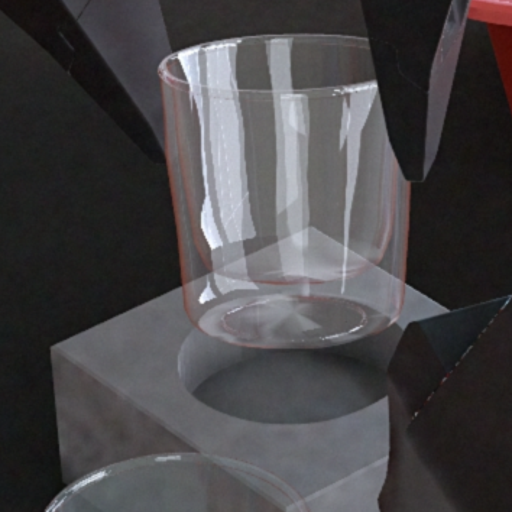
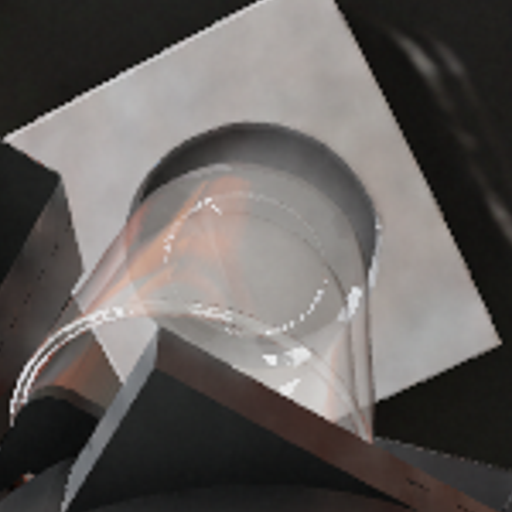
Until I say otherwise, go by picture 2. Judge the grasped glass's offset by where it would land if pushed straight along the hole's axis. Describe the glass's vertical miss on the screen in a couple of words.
Too far down
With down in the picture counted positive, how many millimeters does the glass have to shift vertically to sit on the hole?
-1.2 mm
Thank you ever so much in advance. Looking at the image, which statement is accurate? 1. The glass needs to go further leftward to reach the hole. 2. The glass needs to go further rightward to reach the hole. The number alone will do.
2
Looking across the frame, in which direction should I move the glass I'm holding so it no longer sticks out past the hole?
To the right.
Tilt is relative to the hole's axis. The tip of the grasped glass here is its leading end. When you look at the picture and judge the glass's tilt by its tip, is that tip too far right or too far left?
The tip is too far right.
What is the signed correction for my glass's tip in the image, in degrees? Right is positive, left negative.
-4°
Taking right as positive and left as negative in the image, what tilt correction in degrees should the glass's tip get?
-4°
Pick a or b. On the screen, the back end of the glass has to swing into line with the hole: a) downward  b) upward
b
